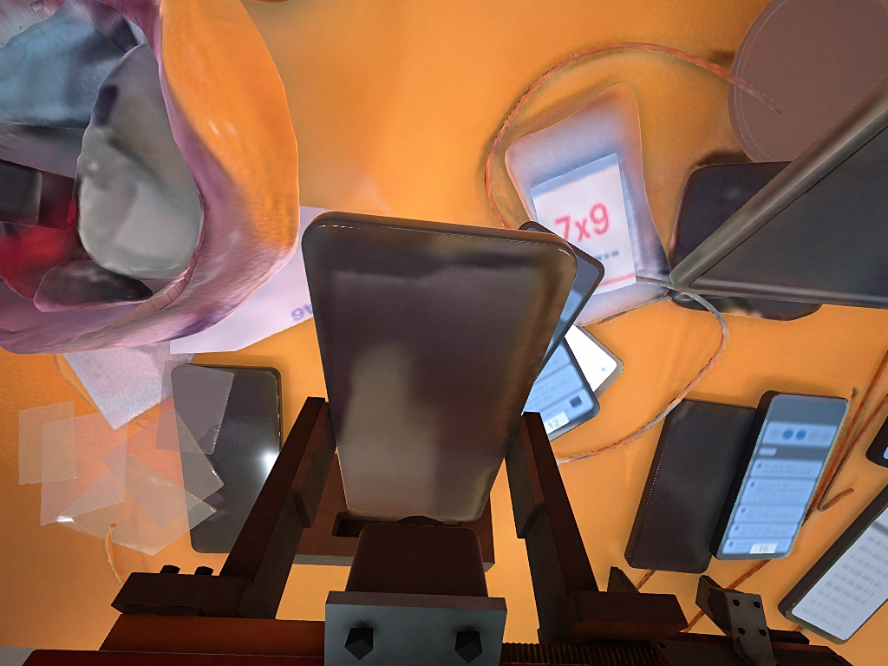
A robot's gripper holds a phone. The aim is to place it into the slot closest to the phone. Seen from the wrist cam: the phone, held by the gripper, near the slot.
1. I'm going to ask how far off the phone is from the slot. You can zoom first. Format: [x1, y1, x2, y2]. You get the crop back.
[180, 176, 670, 666]
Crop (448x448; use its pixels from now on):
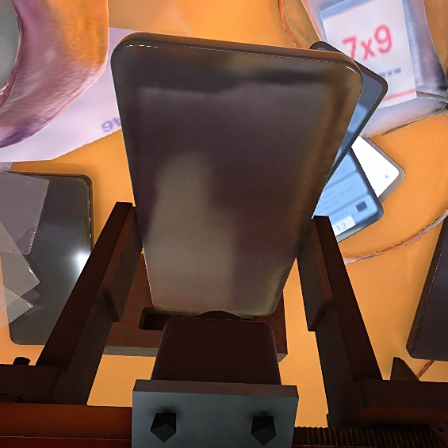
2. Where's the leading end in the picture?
(214, 306)
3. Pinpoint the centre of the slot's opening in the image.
(199, 320)
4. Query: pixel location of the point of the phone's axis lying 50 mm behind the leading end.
(218, 265)
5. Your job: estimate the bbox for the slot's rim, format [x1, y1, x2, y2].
[137, 306, 257, 334]
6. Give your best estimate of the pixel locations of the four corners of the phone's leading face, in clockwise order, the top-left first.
(162, 296), (266, 303), (266, 317), (159, 310)
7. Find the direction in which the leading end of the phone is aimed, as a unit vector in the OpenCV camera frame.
[-0.10, 0.77, 0.63]
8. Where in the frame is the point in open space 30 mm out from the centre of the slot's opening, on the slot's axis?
(200, 306)
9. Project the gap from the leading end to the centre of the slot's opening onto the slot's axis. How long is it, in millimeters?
Can't tell exactly from nearly end-on: about 11 to 36 mm. A look from the side would help.
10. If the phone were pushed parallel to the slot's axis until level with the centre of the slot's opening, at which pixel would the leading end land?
(212, 318)
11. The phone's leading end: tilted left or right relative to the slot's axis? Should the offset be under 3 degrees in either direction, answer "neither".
neither
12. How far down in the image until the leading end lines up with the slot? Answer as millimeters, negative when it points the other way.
1.5
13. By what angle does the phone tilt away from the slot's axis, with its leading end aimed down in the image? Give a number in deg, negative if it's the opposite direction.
6
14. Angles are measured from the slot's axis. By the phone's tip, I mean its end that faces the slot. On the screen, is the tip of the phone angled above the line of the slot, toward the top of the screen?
No
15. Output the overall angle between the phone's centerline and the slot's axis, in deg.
6 degrees
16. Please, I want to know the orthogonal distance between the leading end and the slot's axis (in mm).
9.0 mm
